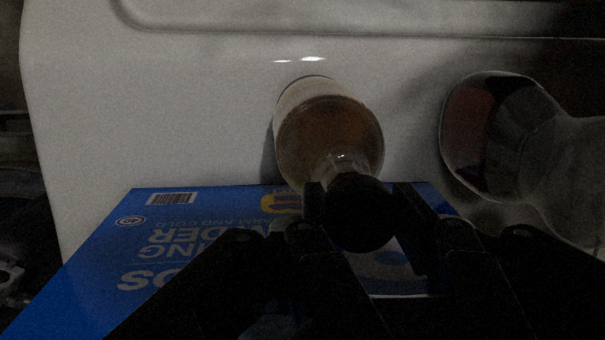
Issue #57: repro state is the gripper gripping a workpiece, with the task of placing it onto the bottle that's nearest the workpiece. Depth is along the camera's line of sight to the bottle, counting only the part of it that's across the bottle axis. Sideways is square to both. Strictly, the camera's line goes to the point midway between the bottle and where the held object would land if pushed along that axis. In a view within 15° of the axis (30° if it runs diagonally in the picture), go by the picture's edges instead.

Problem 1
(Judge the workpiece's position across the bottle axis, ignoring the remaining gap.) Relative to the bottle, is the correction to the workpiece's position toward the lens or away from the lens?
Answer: Away from the lens

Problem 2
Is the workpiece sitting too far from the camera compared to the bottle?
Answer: No
